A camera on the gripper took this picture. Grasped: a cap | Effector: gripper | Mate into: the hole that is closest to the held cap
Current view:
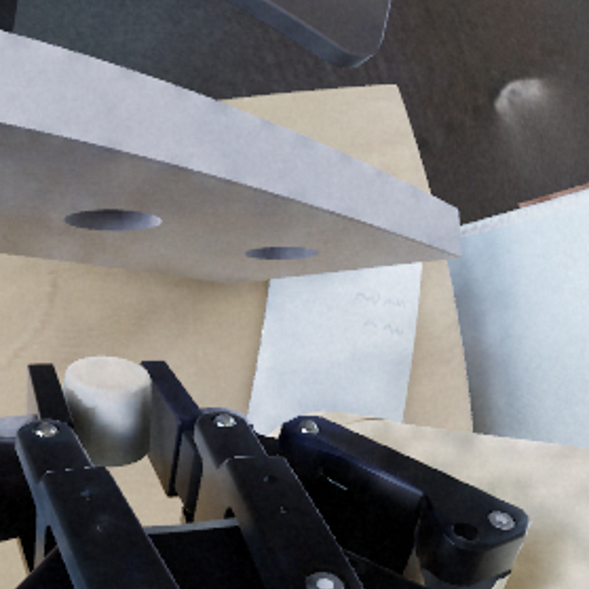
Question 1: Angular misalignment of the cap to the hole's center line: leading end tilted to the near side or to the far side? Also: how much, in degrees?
23° to the near side
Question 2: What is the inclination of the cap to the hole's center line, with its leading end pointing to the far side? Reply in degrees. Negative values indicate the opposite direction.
-23
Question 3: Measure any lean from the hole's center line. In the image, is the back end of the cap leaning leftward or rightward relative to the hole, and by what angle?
Leftward, 3°
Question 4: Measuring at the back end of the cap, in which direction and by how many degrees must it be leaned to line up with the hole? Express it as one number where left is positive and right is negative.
-3°
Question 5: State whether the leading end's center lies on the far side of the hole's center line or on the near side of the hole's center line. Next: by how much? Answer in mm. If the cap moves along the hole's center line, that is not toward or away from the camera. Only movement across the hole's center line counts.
Can't tell exactly from this view: probably between 10.0 mm to the near side and 2.0 mm to the far side. A closer look or another angle would help.
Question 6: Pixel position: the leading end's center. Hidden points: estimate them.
(108, 371)
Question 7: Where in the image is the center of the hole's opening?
(112, 221)
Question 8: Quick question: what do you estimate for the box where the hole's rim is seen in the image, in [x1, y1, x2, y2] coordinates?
[64, 209, 161, 230]
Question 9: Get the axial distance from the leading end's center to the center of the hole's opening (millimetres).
38.6
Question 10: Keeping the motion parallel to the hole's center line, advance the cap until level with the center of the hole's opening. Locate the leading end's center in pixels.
(112, 220)
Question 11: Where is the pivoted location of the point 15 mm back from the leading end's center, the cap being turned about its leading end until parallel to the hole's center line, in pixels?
(105, 430)
